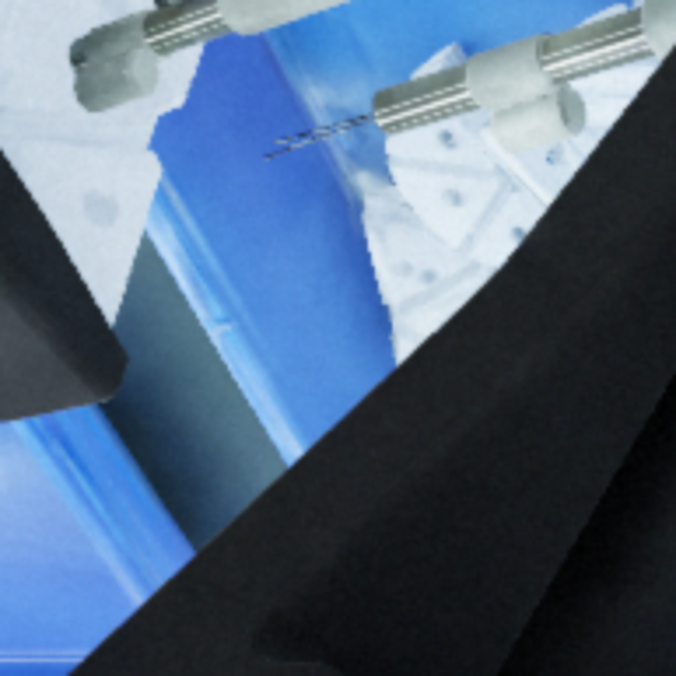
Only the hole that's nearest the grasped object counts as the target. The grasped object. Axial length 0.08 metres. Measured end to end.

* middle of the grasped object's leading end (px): (268, 150)
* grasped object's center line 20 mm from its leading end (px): (495, 80)
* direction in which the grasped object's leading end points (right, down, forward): [-0.84, 0.26, 0.47]
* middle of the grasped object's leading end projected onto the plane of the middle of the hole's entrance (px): (110, 197)
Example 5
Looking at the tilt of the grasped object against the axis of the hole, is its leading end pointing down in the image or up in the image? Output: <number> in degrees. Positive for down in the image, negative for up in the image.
+1
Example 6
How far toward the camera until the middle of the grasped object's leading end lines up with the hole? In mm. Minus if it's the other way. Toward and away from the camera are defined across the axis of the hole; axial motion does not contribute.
+2
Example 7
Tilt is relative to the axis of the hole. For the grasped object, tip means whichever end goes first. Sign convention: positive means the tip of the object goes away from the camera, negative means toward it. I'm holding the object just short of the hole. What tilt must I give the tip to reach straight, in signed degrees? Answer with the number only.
4
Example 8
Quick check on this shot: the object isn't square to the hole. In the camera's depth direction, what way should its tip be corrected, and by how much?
Away from the camera, 4°
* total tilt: 4°
